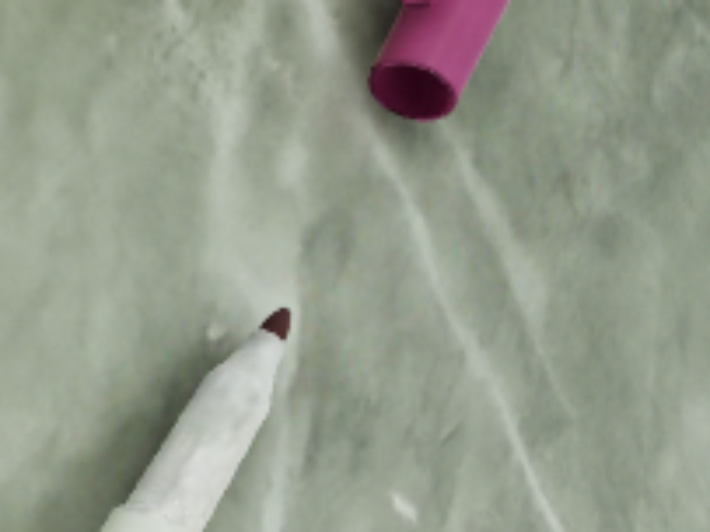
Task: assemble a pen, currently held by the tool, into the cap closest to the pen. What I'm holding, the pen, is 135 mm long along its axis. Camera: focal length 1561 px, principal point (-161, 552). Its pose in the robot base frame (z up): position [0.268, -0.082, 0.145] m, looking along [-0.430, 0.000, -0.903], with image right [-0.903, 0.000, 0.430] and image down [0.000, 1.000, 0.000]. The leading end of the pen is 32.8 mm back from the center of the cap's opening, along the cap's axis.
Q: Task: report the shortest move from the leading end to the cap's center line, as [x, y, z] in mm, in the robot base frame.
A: [-1.3, 0.8, 0.7]
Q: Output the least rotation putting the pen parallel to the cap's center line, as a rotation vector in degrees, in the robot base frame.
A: [-7, 5, 9]
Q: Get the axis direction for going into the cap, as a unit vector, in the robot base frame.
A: [-0.52, -0.85, 0.00]
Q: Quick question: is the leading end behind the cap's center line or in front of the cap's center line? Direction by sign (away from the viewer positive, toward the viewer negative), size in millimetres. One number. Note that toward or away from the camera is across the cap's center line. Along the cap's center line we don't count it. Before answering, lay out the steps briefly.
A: Leading end at (286, 309), cap at (411, 91)
Gap along the axis ≈ 32.8 mm
Pushed straight in, it lands at (398, 85)
Its miss has a component of 1.2 px toward the viewer
Scale that way ≈ 5.31 px/mm
Offset = 1.2 / 5.31 = 0.2 mm
So: -0.2
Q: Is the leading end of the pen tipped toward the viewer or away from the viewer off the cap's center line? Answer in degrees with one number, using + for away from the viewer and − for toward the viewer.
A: 13
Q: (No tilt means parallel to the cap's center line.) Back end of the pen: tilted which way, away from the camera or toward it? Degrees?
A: Toward the camera, 13°
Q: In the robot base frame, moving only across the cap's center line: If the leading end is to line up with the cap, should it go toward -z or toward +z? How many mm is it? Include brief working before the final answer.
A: Move to the right ≈ 1.7 mm, along [-0.71, 0.44, 0.55]
Move away from the viewer ≈ 0.2 mm, along [-0.47, 0.28, -0.84]
z: 1.7 × 0.55 + 0.2 × -0.84 = 0.8 mm
So: 0.8 mm +z
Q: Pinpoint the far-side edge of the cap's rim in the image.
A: (400, 113)
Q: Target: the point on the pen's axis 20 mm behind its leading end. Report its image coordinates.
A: (213, 433)
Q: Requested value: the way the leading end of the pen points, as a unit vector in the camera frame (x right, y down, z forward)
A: [0.52, -0.75, 0.41]
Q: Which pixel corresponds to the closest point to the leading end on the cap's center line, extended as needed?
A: (300, 316)
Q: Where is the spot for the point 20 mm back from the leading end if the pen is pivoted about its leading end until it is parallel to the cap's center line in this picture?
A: (213, 455)
